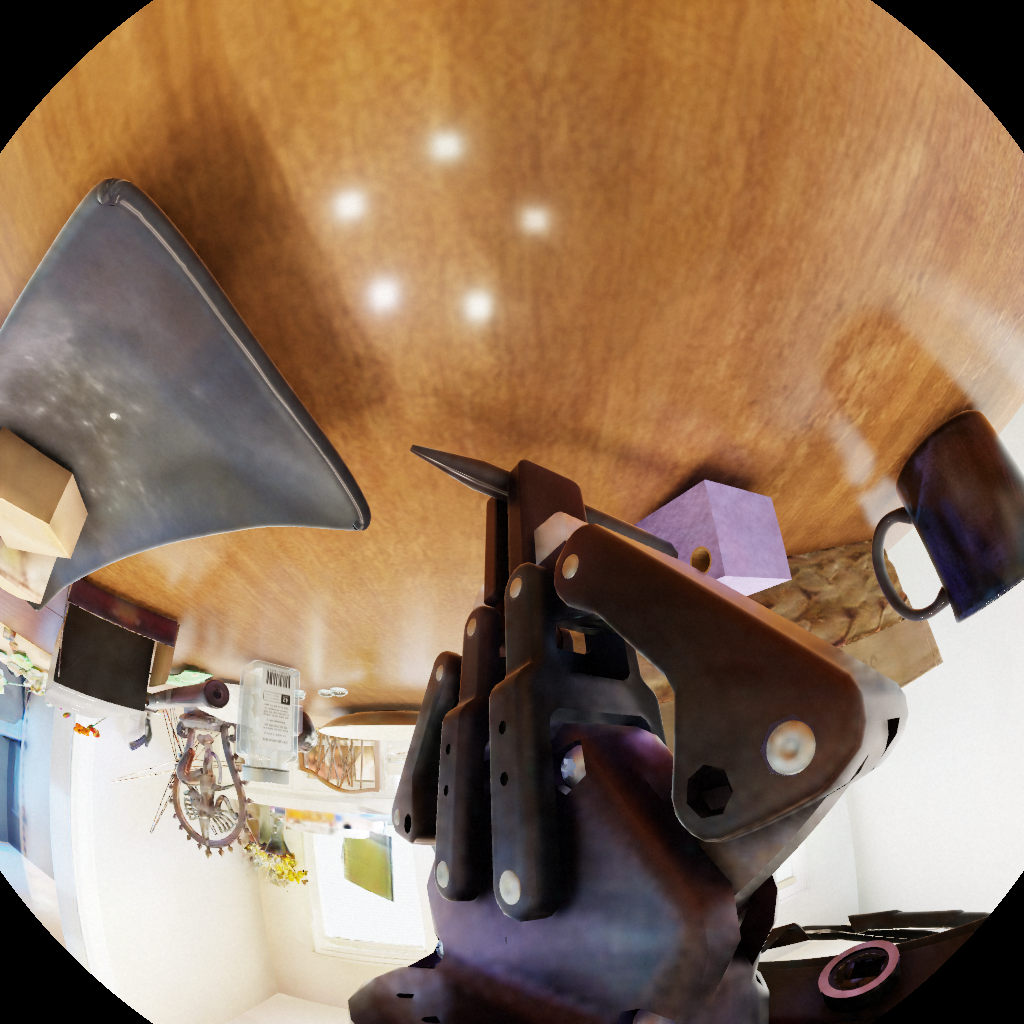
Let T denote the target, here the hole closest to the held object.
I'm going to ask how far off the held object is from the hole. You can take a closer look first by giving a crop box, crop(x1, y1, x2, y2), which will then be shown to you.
crop(620, 490, 750, 620)
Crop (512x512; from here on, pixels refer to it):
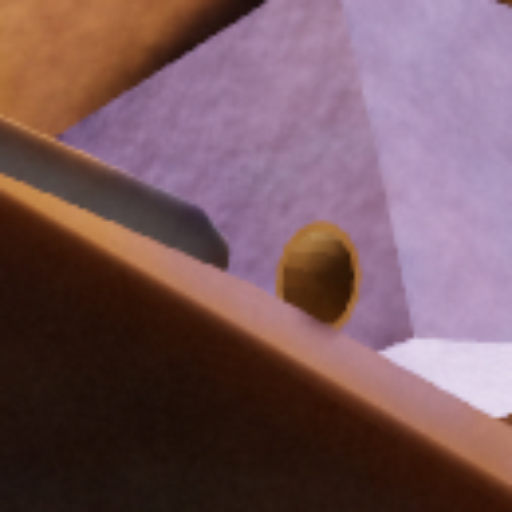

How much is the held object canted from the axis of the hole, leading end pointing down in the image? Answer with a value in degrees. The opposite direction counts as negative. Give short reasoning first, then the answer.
Leading end at [209, 260]
20 mm back along its center line: [64, 198]
If it were straight, that would be at [47, 244]
The difference has a component of 47.2 px up in the image
At about 11.37 px/mm, that's 47.2 / 11.37 = 4.2 mm
Its back end leans asin(4.2 / 20) = 12° that way, so its leading end points down in the image
=> 12

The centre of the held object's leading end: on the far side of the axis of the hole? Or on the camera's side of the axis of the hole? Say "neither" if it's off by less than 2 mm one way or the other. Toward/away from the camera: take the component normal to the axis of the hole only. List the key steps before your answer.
Leading end at [209, 260], hole at [317, 281]
Gap along the axis ≈ 8.1 mm
Pushed straight in, it lands at [268, 266]
Its miss has a component of 50.5 px away from the camera
Scale that way ≈ 7.31 px/mm
Offset = 50.5 / 7.31 = 6.9 mm
=> far side

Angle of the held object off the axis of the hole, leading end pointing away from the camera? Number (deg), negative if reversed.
3
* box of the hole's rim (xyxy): [282, 231, 353, 331]
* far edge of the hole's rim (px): [281, 277]
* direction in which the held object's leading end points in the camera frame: [0.86, 0.33, 0.40]
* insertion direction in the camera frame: [0.92, 0.13, 0.37]
